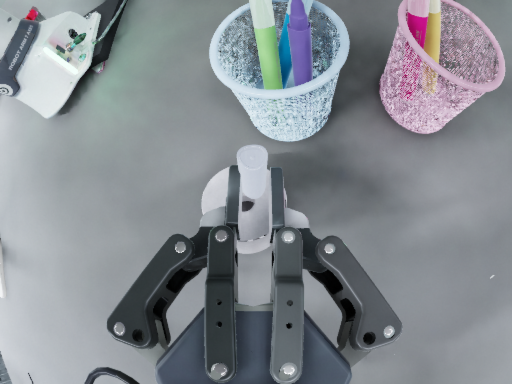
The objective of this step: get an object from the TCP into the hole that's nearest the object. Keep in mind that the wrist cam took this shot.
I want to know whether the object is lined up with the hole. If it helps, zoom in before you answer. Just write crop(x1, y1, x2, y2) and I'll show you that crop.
crop(210, 140, 310, 240)
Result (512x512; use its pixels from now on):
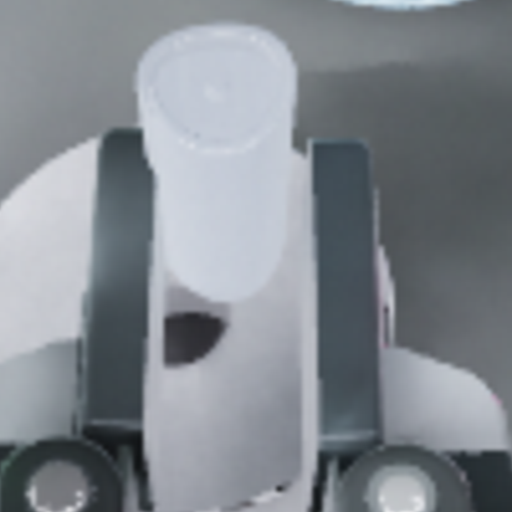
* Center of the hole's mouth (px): (172,305)
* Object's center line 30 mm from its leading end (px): (218,106)
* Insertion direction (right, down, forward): [0.04, 0.45, 0.89]
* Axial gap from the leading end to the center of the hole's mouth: 21 mm
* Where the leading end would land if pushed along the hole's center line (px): (230,314)

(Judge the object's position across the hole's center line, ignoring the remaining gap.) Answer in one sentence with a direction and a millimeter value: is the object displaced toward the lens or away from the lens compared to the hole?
It is displaced 3 mm toward the lens.

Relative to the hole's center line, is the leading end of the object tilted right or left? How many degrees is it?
Left, 2°
